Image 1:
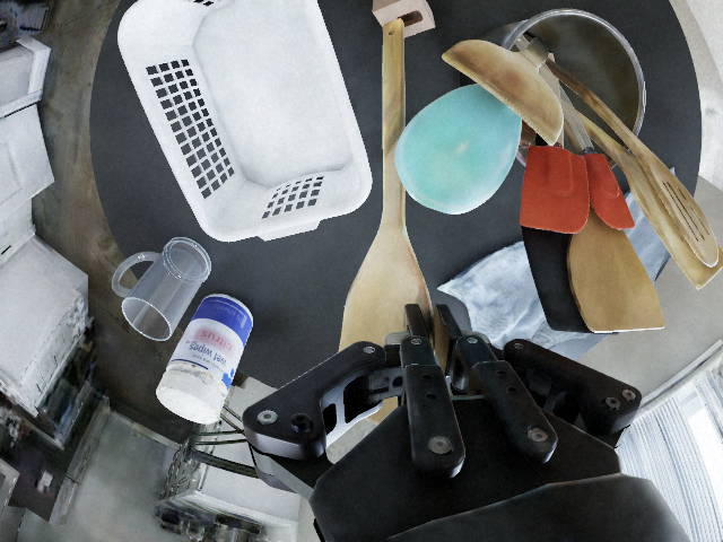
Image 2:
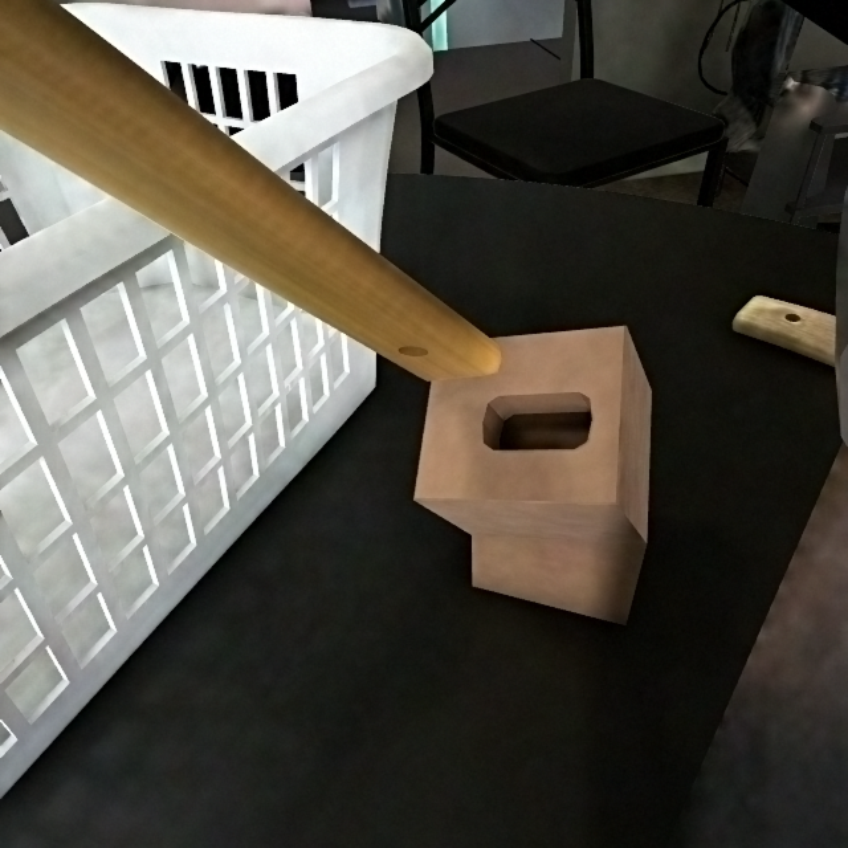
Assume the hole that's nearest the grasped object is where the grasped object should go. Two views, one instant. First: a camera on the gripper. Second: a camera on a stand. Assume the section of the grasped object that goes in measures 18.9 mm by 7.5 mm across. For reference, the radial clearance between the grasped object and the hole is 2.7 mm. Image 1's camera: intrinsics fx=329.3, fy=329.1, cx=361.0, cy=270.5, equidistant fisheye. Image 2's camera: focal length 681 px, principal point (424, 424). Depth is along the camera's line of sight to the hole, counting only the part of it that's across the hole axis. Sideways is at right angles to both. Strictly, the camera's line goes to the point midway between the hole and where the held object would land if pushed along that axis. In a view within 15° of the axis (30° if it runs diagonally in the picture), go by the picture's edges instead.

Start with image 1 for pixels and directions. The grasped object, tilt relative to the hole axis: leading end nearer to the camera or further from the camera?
Nearer

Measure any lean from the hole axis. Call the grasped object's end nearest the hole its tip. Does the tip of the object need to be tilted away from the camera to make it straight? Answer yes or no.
yes

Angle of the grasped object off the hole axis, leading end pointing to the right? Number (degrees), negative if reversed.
0.3

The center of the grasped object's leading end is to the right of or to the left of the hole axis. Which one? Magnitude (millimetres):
Left, 14.8 mm

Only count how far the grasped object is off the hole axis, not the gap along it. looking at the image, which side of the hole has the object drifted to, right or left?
left

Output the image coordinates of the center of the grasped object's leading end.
(393, 23)

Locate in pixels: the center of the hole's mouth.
(409, 19)

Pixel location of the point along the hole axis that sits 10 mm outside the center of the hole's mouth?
(410, 23)

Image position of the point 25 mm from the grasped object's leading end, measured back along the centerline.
(393, 38)

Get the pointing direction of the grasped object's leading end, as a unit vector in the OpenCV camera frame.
[0.06, -0.98, 0.20]

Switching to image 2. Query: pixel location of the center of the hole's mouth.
(535, 421)

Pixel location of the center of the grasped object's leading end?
(463, 365)

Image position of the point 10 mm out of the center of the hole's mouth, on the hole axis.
(520, 403)

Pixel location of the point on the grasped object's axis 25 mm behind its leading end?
(400, 322)

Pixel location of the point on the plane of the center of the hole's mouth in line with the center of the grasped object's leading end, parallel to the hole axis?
(484, 389)

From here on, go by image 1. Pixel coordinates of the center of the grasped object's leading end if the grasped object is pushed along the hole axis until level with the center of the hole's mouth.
(393, 17)

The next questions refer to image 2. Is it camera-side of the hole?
No.

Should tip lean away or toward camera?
toward

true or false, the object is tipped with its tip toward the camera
false

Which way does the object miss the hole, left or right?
left

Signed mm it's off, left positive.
3.9 mm
